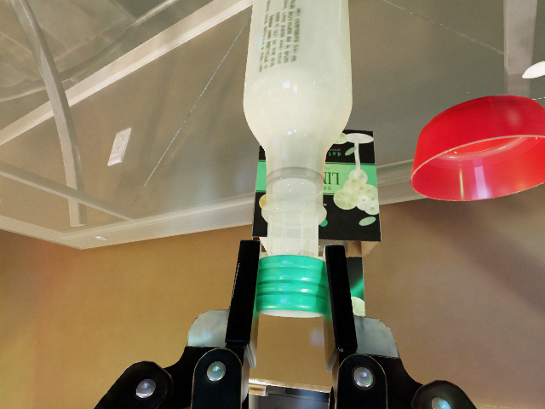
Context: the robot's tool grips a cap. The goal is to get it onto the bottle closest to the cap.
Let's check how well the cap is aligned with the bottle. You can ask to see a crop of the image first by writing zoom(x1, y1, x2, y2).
zoom(210, 220, 340, 350)
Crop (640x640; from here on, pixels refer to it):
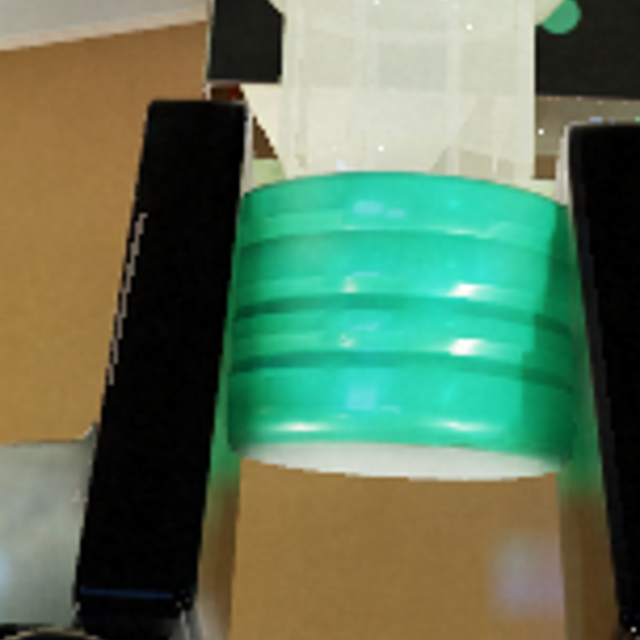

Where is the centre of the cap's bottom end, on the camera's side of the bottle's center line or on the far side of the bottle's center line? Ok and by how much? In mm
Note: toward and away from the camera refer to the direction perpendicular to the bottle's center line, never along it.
Camera's side, 3 mm

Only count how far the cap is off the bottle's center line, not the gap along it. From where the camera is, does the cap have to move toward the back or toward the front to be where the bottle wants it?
back

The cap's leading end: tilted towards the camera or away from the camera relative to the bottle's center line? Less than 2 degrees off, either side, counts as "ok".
ok
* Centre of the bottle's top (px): [406, 171]
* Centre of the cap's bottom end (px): [404, 212]
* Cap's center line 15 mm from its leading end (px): [397, 423]
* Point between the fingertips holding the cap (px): [404, 185]
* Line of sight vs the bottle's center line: 76 degrees
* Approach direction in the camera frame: [0.05, -0.93, 0.37]
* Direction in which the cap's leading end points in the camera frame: [0.06, -0.92, 0.39]
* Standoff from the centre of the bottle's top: 4 mm
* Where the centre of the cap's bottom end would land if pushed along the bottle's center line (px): [406, 161]
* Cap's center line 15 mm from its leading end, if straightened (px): [397, 424]
